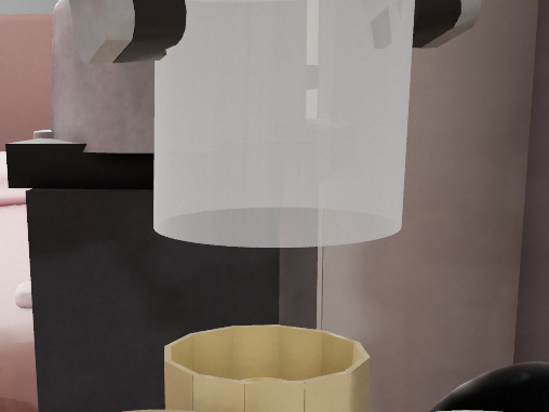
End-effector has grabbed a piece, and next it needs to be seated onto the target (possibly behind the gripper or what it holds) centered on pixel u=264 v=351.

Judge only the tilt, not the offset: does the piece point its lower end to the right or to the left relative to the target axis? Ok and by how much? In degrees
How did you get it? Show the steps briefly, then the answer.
Lower end at x=275, y=226
30 mm back along its center line: x=278, y=71
If it were straight, that would be at x=276, y=71
The difference has a component of 2.2 px to the right
At about 5.25 px/mm, that's 2.2 / 5.25 = 0.4 mm
Its top leans asin(0.4 / 30) = 1° that way, so its lower end points to the left
Answer: Left, 1°
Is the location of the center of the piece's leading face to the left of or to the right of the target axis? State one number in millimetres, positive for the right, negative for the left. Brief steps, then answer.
Lower end at x=275, y=226, target at x=264, y=351
Gap along the axis ≈ 26.8 mm
Pushed straight on, it lands at x=274, y=354
Its miss has a component of 10.5 px to the right
Scale that way ≈ 4.83 px/mm
Offset = 10.5 / 4.83 = 2.2 mm
Answer: 2.2
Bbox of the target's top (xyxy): [163, 324, 369, 383]
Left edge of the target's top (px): x=162, y=350
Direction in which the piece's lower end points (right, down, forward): [0.02, 0.97, 0.25]
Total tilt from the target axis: 1°
